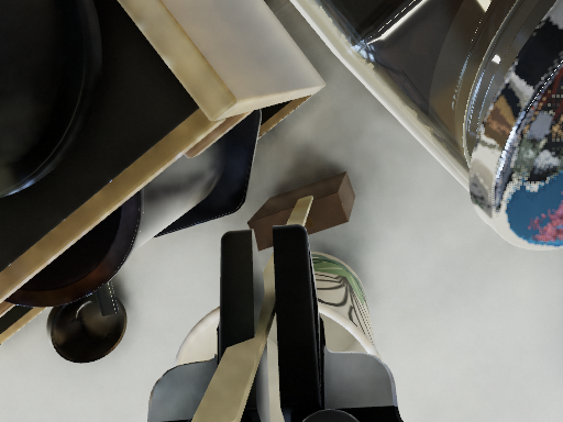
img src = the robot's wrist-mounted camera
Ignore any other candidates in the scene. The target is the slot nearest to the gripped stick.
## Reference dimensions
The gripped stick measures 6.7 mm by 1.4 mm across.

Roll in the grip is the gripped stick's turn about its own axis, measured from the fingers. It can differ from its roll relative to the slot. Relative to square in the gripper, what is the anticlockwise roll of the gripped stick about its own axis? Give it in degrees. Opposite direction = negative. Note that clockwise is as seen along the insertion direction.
13
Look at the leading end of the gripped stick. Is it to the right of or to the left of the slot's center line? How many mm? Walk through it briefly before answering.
Leading end at [305, 198], slot at [301, 224]
Gap along the axis ≈ 3.1 mm
Pushed straight in, it lands at [306, 197]
Its miss has a component of 5.1 px to the right
Scale that way ≈ 2.26 px/mm
Offset = 5.1 / 2.26 = 2.3 mm
Final answer: 2.3 mm right
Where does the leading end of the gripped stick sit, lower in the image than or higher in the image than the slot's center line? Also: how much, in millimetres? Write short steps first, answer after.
Leading end at [305, 198], slot at [301, 224]
Gap along the axis ≈ 3.1 mm
Pushed straight in, it lands at [306, 197]
Its miss has a component of 28.0 px toward the top of the picture
Scale that way ≈ 2.22 px/mm
Offset = 28.0 / 2.22 = 12.6 mm
Final answer: 12.6 mm higher
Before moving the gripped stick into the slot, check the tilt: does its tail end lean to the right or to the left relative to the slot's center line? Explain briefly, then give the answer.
Leading end at [305, 198]
50 mm back along its center line: [298, 217]
If it were straight, that would be at [289, 224]
The difference has a component of 9.0 px to the right
At about 2.74 px/mm, that's 9.0 / 2.74 = 3.3 mm
Its tail end leans asin(3.3 / 50) = 4° that way, so its leading end points to the left
Final answer: Right
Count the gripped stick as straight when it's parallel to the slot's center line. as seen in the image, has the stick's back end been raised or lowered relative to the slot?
it's been raised.
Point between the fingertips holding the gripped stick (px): [271, 252]
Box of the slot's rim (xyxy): [289, 217, 313, 232]
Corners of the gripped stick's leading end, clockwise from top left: [298, 199], [312, 194], [313, 197], [299, 202]
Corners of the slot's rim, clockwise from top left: [289, 223], [309, 217], [313, 226], [293, 232]
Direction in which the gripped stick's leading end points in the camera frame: [0.09, -0.16, 0.98]
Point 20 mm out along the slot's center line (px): [295, 235]
